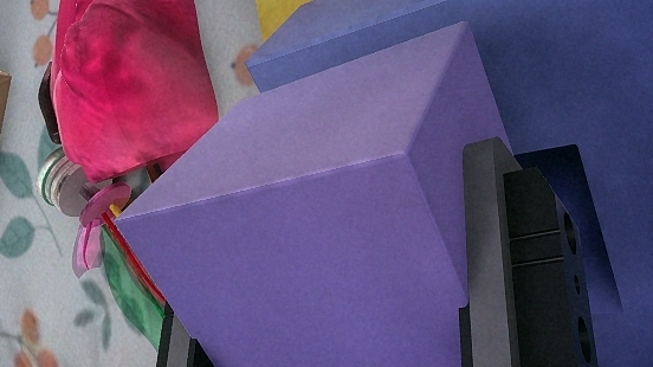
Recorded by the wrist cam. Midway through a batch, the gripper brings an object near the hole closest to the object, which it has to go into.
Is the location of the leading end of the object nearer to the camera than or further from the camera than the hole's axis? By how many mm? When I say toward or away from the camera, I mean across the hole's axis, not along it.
30.9 mm nearer

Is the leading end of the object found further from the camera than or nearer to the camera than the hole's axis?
Nearer

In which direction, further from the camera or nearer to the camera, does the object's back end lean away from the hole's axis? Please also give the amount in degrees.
5° nearer

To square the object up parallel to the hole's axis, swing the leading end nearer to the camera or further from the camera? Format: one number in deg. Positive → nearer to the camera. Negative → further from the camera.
5

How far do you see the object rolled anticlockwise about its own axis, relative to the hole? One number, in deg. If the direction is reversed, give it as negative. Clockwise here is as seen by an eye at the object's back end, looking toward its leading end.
1
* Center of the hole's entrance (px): (492, 246)
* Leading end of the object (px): (388, 171)
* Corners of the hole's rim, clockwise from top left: (364, 181), (576, 143), (627, 314), (431, 321)
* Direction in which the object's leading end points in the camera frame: [0.38, -0.54, 0.75]
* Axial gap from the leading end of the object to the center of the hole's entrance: 23.7 mm
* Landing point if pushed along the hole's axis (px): (416, 117)
